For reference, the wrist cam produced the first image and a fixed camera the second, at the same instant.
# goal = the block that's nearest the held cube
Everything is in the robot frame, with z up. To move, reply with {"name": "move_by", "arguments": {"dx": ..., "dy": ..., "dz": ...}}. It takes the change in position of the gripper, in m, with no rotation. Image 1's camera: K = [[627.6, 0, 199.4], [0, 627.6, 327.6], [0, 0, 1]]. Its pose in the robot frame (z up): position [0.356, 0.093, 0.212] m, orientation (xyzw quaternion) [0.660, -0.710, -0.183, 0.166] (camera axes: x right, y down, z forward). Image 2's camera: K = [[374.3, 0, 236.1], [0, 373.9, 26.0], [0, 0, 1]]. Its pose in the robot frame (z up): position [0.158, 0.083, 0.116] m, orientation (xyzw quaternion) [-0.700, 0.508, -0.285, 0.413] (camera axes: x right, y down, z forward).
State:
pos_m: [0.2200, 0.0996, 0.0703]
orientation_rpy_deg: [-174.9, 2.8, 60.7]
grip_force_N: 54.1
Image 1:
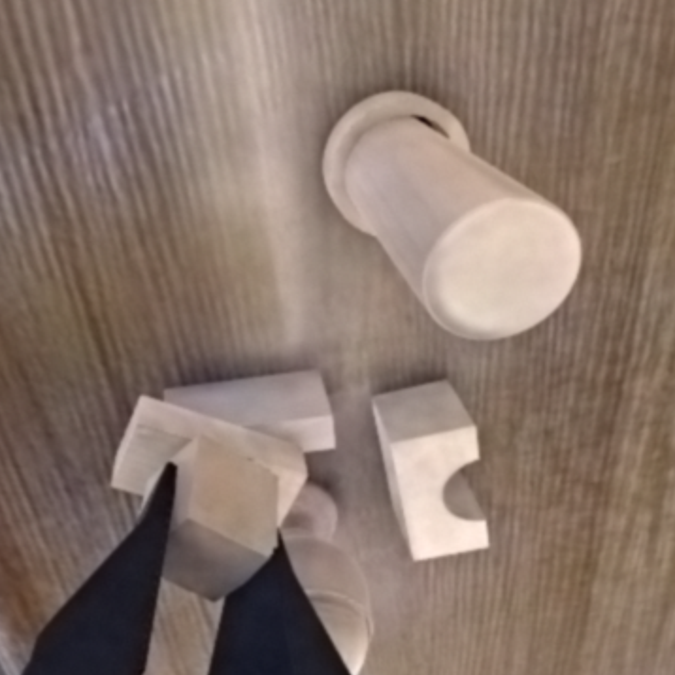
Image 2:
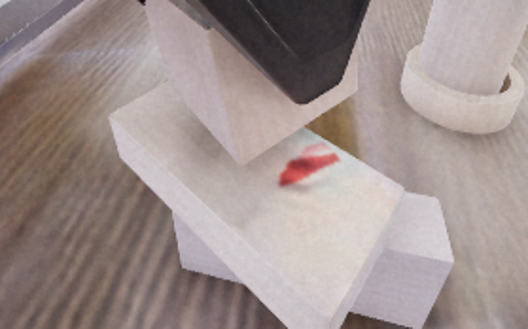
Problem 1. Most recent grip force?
54.1 N

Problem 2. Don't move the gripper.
{"name": "move_by", "arguments": {"dx": 0.0000, "dy": 0.0000, "dz": 0.0000}}
